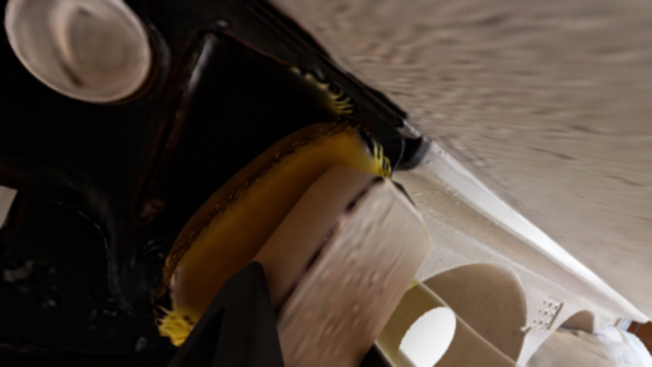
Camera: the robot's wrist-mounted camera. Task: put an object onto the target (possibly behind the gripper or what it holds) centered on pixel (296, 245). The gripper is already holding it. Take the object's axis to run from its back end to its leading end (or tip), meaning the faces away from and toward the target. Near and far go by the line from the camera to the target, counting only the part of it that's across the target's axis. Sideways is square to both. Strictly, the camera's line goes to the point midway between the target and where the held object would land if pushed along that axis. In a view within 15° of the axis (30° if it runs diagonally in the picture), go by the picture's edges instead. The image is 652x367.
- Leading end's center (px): x=309, y=266
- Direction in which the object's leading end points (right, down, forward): [-0.44, -0.17, 0.88]
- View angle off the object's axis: 38°
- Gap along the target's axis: 5.7 mm
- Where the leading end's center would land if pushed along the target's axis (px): x=305, y=259

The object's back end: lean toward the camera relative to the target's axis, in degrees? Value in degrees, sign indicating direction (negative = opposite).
2

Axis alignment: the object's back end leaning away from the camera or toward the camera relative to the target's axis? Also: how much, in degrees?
Toward, 2°

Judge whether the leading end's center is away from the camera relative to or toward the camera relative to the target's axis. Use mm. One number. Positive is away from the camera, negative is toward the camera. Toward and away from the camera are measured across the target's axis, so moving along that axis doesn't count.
8.7

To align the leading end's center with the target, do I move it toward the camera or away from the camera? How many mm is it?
Toward, 8.7 mm

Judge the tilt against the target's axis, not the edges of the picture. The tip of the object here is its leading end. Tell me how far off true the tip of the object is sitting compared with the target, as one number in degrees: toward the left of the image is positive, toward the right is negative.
4°
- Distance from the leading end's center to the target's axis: 8.7 mm
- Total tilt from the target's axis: 5°
